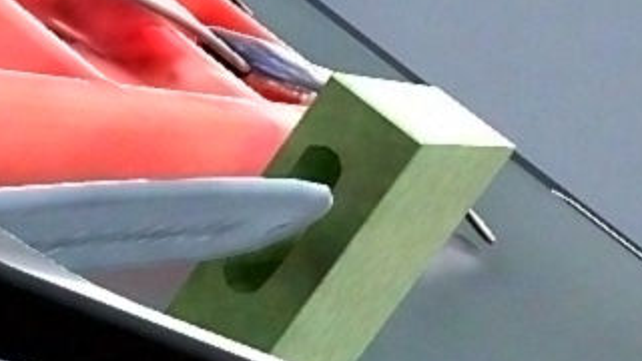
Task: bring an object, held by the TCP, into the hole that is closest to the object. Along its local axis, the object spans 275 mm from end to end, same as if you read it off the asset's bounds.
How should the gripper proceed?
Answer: Shift the object 3.3 mm away from the viewer. Then guide it straight in.

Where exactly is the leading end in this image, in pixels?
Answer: [299, 220]

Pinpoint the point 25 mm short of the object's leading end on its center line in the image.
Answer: [230, 224]

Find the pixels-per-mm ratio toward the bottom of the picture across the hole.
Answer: 7.2

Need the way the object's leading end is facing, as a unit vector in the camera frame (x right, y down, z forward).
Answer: [0.45, 0.02, 0.89]

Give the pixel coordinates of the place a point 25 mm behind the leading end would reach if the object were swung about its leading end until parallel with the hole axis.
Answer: [229, 226]

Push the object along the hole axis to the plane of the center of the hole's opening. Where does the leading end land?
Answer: [305, 220]
